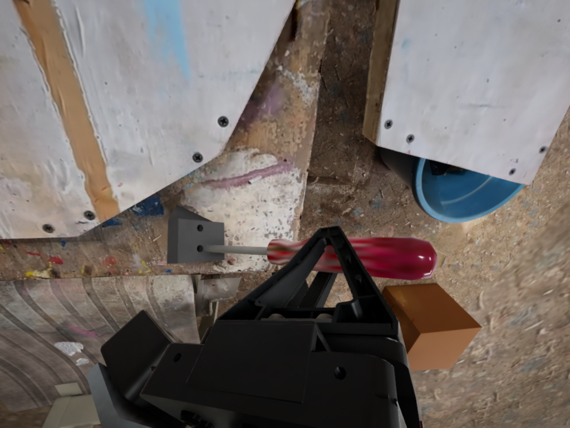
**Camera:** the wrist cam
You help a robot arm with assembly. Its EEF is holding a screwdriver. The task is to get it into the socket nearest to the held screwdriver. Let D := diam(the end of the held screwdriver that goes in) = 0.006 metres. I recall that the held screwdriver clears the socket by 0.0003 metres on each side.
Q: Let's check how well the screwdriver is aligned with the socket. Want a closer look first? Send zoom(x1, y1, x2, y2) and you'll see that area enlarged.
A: zoom(170, 200, 270, 300)
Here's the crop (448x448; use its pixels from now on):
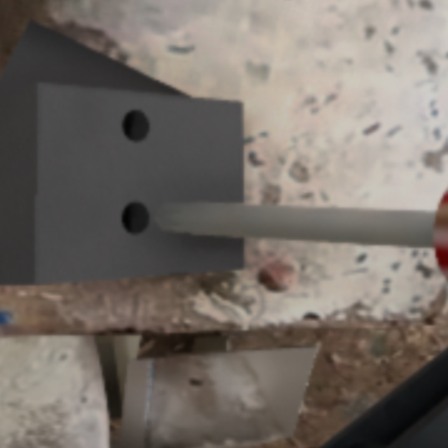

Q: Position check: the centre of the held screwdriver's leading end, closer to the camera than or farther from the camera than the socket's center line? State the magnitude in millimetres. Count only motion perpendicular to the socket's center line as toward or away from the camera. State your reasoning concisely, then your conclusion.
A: Leading end at [157, 216], socket at [135, 217]
Gap along the axis ≈ 11.6 mm
Pushed straight in, it lands at [119, 218]
Its miss has a component of 16.2 px closer to the camera
Scale that way ≈ 4.22 px/mm
Offset = 16.2 / 4.22 = 3.8 mm
Answer: closer, 3.8 mm

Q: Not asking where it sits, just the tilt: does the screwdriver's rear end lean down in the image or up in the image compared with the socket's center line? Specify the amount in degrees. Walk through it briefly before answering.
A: Leading end at [157, 216]
50 mm back along its center line: [352, 225]
If it were straight, that would be at [351, 202]
The difference has a component of 23.5 px down in the image
At about 6.0 px/mm, that's 23.5 / 6.0 = 3.9 mm
Its rear end leans asin(3.9 / 50) = 4° that way, so its leading end points up in the image
Answer: down, 4 degrees
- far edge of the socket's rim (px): [149, 217]
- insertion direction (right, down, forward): [-0.83, 0.12, 0.54]
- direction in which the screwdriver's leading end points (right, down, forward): [-0.84, 0.04, 0.55]
